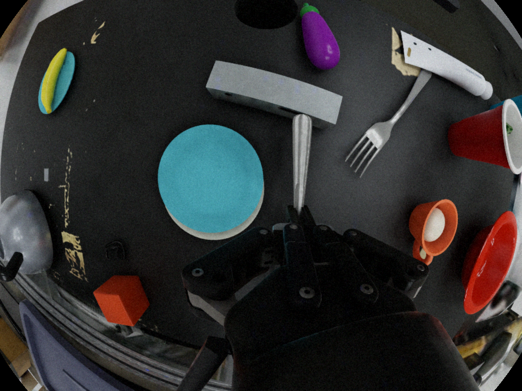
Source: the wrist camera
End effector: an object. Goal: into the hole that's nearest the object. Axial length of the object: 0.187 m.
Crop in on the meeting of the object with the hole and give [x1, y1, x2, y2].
[270, 90, 370, 190]
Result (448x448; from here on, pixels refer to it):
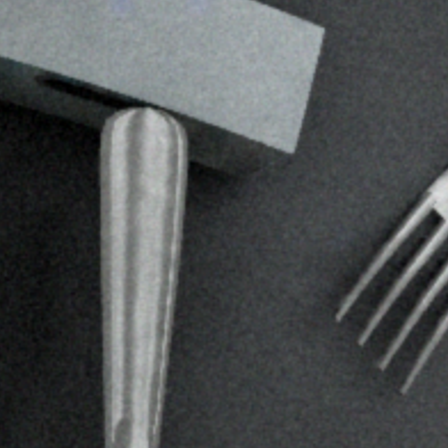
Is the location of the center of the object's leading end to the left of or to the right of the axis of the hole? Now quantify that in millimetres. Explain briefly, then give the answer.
Leading end at (145, 108), hole at (96, 96)
Gap along the axis ≈ 2.0 mm
Pushed straight in, it lands at (148, 98)
Its miss has a component of 51.0 px to the right
Scale that way ≈ 5.47 px/mm
Offset = 51.0 / 5.47 = 9.3 mm
=> right, 9.3 mm
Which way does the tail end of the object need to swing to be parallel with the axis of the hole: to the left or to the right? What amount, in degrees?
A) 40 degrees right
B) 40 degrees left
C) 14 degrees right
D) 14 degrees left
D
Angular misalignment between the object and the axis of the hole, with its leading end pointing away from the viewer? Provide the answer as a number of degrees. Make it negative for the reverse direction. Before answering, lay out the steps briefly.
If it were straight, the object would be seen about 73° from end-on
It's seen about 73° from end-on
Its tail end leans 73 - 73 = 0°
=> 0
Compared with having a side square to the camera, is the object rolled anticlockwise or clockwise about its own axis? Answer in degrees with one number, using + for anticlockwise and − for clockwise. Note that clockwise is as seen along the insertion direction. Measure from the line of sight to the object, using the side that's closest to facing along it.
-11
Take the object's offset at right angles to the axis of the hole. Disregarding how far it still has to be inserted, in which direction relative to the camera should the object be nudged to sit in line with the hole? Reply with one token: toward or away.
away
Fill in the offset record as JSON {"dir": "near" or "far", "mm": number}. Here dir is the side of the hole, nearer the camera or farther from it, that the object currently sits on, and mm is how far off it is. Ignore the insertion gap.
{"dir": "near", "mm": 8.8}
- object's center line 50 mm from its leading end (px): (134, 386)
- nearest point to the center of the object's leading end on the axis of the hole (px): (93, 106)
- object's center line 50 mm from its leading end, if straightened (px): (67, 373)
